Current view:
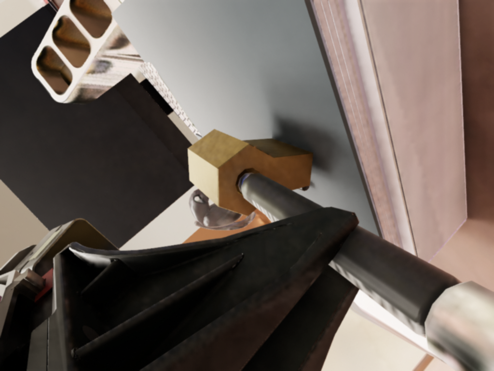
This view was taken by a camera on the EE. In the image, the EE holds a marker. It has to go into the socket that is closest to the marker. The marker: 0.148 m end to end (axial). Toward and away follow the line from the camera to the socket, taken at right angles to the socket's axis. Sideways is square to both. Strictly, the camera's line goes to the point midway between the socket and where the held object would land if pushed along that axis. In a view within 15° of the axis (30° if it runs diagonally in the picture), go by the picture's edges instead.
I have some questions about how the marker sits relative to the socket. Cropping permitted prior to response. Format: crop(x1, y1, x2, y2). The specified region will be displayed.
crop(180, 130, 320, 270)
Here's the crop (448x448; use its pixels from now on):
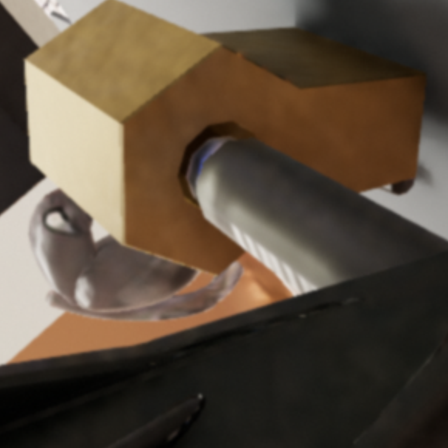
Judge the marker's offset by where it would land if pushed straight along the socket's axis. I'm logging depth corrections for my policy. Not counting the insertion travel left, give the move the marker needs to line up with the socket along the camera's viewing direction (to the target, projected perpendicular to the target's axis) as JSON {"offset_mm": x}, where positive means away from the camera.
{"offset_mm": 2.9}
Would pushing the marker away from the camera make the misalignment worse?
No
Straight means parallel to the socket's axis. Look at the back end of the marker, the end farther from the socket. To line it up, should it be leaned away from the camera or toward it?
Away
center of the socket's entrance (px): (220, 167)
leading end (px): (217, 169)
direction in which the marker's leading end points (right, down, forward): [-0.40, -0.27, 0.88]
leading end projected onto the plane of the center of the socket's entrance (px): (207, 162)
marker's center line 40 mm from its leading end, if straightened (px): (370, 267)
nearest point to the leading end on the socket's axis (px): (231, 174)
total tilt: 9°
